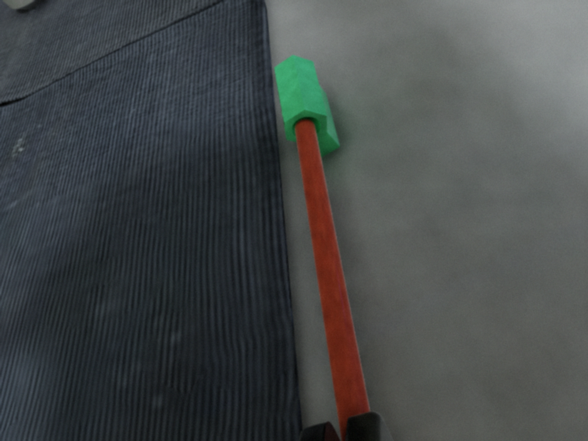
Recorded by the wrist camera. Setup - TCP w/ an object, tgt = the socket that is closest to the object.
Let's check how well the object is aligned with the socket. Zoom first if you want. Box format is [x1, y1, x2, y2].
[260, 100, 360, 200]
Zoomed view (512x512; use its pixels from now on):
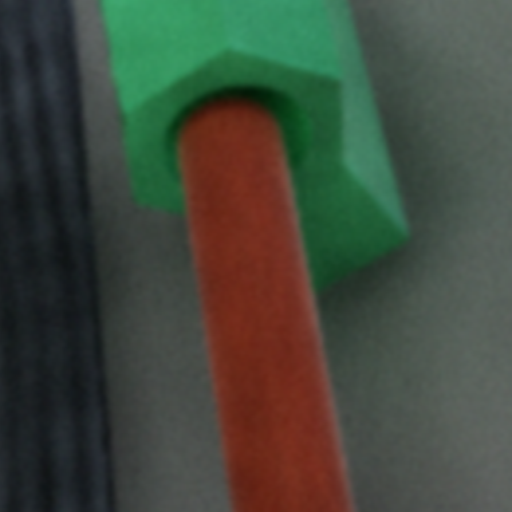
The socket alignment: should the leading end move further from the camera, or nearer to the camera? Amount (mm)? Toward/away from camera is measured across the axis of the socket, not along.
1.9 mm further
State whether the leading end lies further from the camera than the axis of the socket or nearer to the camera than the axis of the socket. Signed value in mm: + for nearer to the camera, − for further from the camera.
+1.9
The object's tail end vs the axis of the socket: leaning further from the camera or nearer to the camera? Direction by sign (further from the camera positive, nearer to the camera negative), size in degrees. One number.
-5
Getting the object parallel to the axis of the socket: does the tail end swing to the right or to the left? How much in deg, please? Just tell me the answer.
1 degree right
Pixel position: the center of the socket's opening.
[236, 142]
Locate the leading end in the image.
[228, 136]
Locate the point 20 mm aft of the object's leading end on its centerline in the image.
[258, 309]
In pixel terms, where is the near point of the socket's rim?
[224, 87]
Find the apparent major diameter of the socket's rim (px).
151
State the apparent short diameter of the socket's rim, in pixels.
110
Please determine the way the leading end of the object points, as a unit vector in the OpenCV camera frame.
[-0.09, -0.75, 0.66]
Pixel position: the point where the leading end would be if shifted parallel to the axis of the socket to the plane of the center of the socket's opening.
[226, 126]
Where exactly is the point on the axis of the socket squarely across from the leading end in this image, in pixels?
[238, 152]
